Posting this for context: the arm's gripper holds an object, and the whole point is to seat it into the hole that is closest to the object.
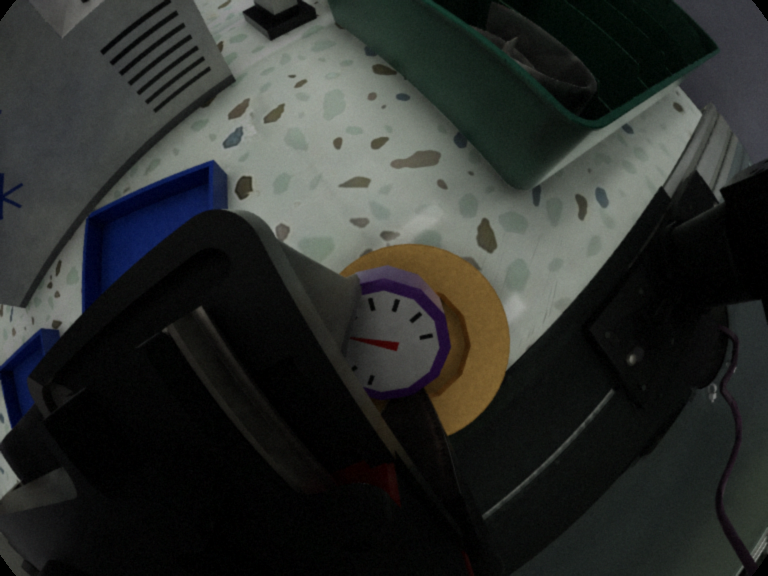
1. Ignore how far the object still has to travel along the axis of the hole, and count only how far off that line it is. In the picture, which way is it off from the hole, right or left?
left
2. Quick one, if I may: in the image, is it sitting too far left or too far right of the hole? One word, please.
left
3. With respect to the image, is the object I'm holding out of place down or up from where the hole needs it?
up
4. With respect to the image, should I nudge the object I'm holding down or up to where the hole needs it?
down
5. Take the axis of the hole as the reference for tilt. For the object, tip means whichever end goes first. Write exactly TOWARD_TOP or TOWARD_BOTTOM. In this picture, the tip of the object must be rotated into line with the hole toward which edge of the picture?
TOWARD_BOTTOM
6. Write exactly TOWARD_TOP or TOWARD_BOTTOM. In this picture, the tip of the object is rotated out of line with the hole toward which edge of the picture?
TOWARD_TOP
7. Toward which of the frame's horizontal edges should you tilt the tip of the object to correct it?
Toward the bottom edge
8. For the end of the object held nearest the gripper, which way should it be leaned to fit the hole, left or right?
right
